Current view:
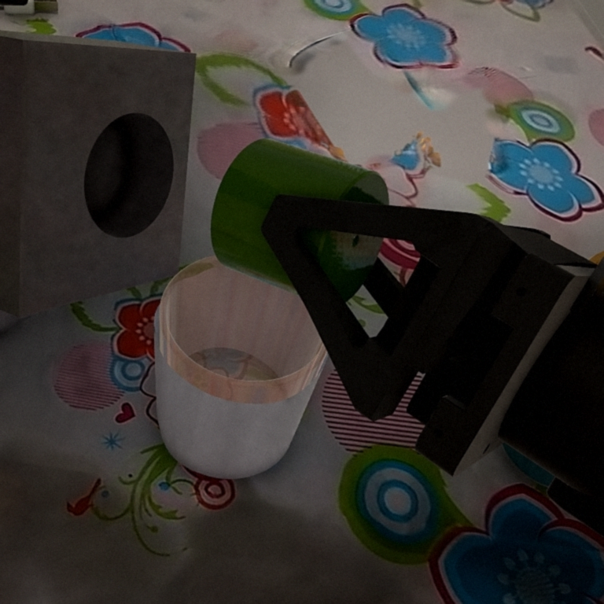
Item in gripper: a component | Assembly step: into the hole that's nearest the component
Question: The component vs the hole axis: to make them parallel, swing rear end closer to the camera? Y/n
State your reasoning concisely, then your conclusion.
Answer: Leading end at (253, 205)
30 mm back along its center line: (319, 228)
If it were straight, that would be at (319, 222)
The difference has a component of 1.5 px farther from the camera
At about 1.31 px/mm, that's 1.5 / 1.31 = 1.1 mm
Its rear end leans asin(1.1 / 30) = 2° that way, so its leading end points closer to the camera
Answer: yes

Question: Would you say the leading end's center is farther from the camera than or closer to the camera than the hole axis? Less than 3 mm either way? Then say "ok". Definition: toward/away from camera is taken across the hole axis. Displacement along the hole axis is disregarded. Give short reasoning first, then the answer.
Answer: Leading end at (253, 205), hole at (131, 176)
Gap along the axis ≈ 61.2 mm
Pushed straight in, it lands at (135, 173)
Its miss has a component of 3.0 px farther from the camera
Scale that way ≈ 1.65 px/mm
Offset = 3.0 / 1.65 = 1.8 mm
Answer: ok
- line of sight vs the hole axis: 48°
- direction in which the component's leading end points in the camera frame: [-0.84, -0.34, 0.43]
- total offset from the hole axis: 2.3 mm
